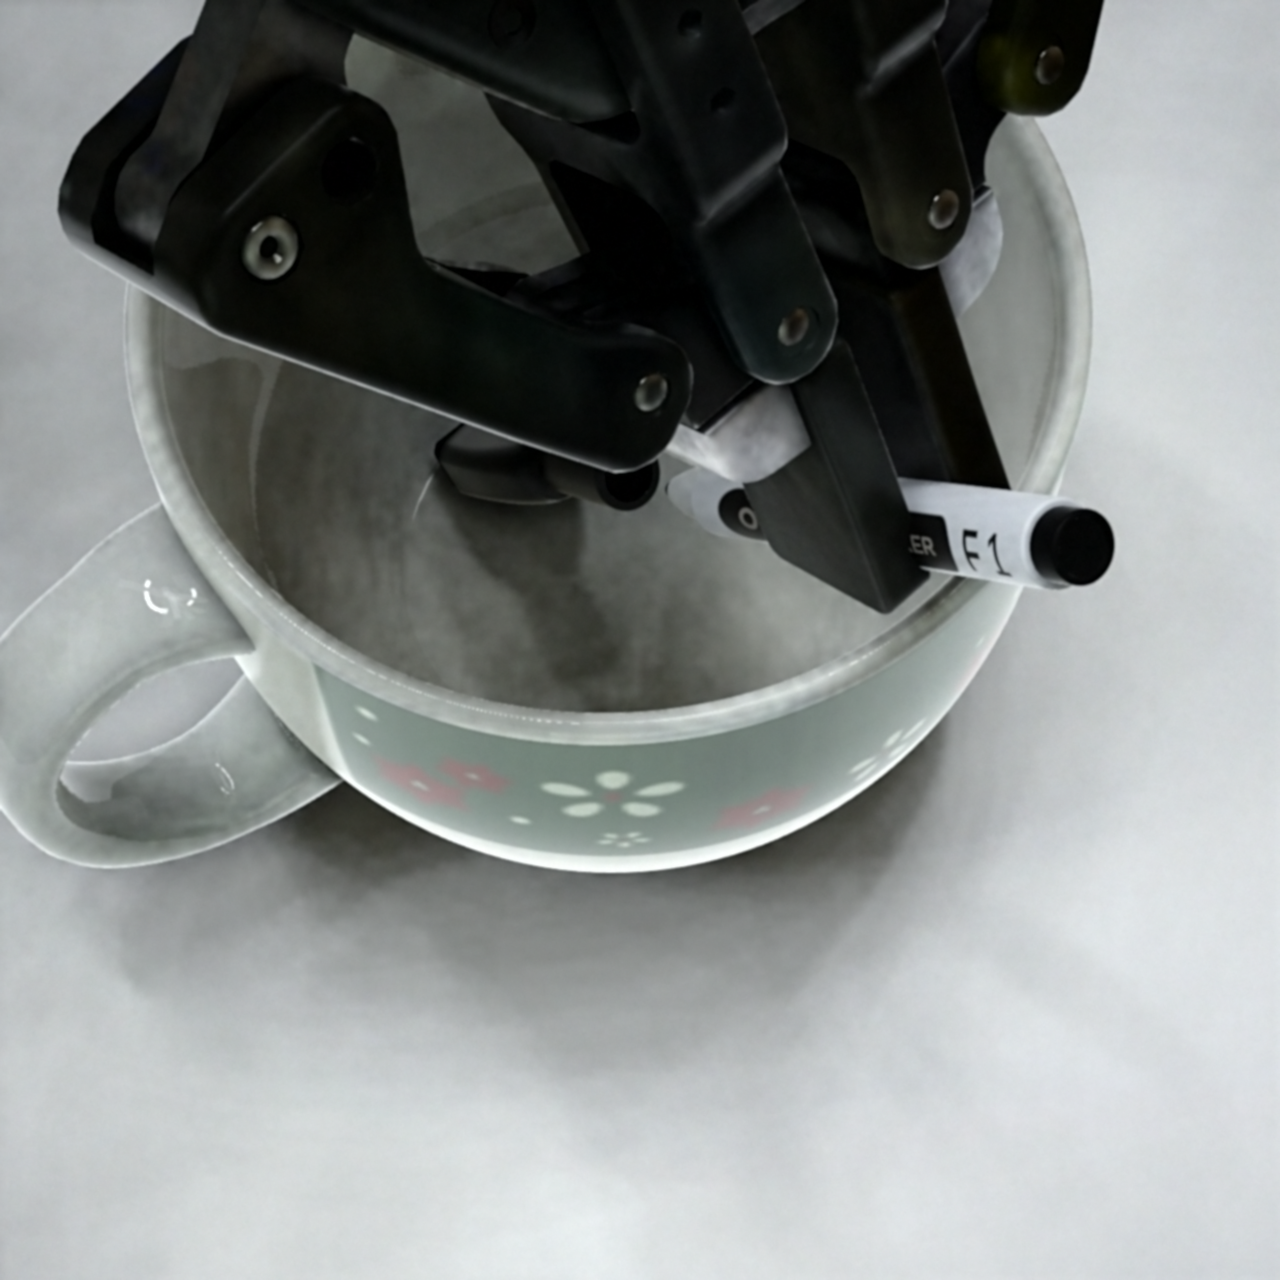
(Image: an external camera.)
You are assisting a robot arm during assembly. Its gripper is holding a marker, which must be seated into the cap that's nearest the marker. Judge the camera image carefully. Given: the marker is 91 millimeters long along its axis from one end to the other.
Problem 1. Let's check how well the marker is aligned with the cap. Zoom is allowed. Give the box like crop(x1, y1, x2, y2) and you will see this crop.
crop(550, 380, 800, 630)
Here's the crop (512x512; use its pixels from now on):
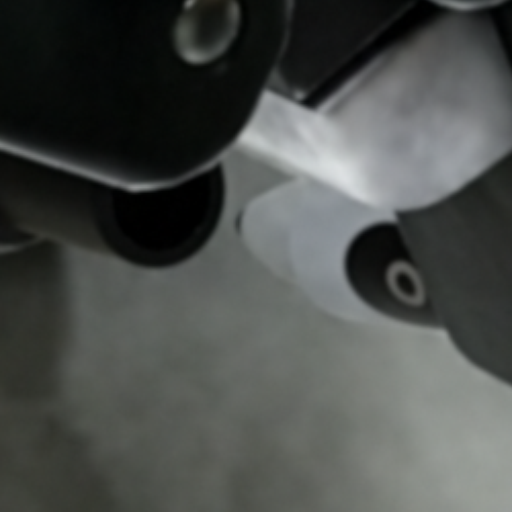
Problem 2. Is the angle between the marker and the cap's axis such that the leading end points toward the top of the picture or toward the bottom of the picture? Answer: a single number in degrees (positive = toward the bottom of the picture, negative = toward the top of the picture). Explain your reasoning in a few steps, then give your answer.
Leading end at [238, 221]
10 mm back along its center line: [313, 232]
If it were straight, that would be at [313, 243]
The difference has a component of 10.9 px toward the top of the picture
At about 15.85 px/mm, that's 10.9 / 15.85 = 0.7 mm
Its tail end leans asin(0.7 / 10) = 4° that way, so its leading end points toward the bottom of the picture
Answer: +4
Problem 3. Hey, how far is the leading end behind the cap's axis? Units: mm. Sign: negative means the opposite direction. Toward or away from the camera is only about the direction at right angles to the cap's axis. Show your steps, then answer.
Leading end at [238, 221], cap at [161, 195]
Gap along the axis ≈ 15.1 mm
Pushed straight in, it lands at [130, 190]
Its miss has a component of 31.5 px toward the viewer
Scale that way ≈ 13.05 px/mm
Offset = 31.5 / 13.05 = 2.4 mm
Answer: -2.4
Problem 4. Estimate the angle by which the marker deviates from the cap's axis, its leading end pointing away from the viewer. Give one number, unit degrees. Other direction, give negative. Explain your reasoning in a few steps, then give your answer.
Leading end at [238, 221]
10 mm back along its center line: [313, 232]
If it were straight, that would be at [313, 243]
The difference has a component of 3.1 px toward the viewer
At about 13.62 px/mm, that's 3.1 / 13.62 = 0.2 mm
Its tail end leans asin(0.2 / 10) = 1° that way, so its leading end points away from the viewer
Answer: +1
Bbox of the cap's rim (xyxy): [112, 141, 210, 250]
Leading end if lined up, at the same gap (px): [270, 227]
